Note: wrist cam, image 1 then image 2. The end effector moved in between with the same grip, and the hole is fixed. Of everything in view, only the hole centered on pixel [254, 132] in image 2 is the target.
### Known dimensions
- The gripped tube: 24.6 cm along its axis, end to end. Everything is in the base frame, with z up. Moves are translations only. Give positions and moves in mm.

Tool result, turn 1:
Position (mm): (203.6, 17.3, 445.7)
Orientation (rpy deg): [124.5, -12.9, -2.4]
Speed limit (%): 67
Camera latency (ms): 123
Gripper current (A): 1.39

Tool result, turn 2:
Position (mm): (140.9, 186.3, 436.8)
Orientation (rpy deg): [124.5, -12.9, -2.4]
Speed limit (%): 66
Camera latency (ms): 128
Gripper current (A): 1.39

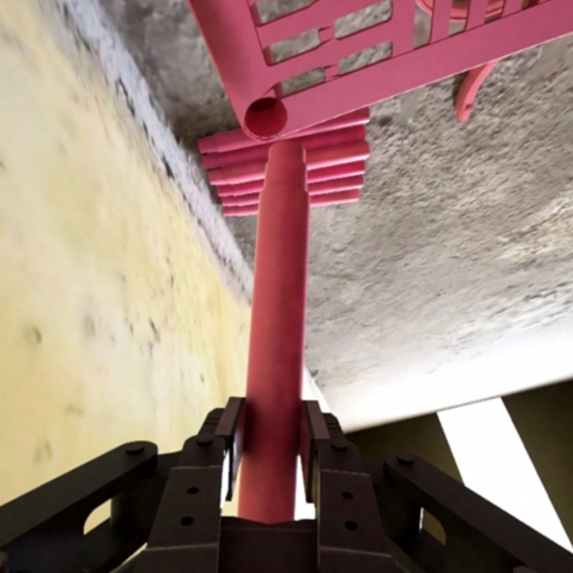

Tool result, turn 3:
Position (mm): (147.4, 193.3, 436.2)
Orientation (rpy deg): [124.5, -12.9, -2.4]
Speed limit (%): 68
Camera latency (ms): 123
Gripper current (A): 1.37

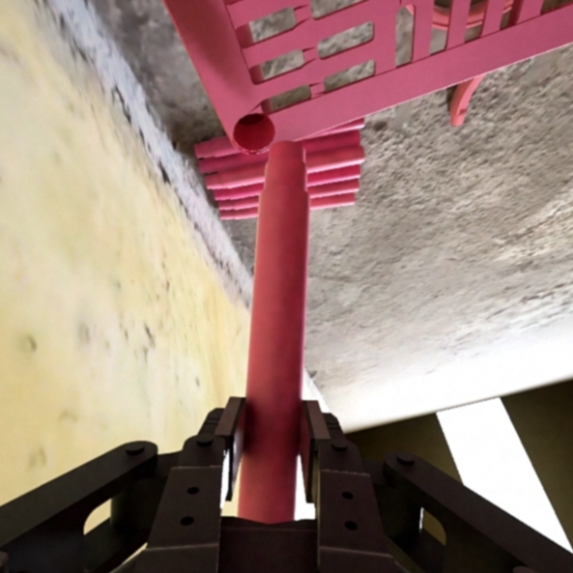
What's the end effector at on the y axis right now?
193.3

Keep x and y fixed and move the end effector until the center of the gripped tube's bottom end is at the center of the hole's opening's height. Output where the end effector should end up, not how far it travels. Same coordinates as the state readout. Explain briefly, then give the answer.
Now at (147.4, 193.3, 436.2)
Move by (0.0, 0.0, -14.3)
x: 147.4 + 0.0 = 147.4
y: 193.3 + 0.0 = 193.3
z: 436.2 - 14.3 = 421.9
Answer: (147.4, 193.3, 421.9)

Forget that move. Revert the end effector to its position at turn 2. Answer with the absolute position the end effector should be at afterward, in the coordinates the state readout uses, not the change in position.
(140.9, 186.3, 436.8)

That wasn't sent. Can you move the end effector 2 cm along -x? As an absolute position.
(127.4, 193.3, 436.2)
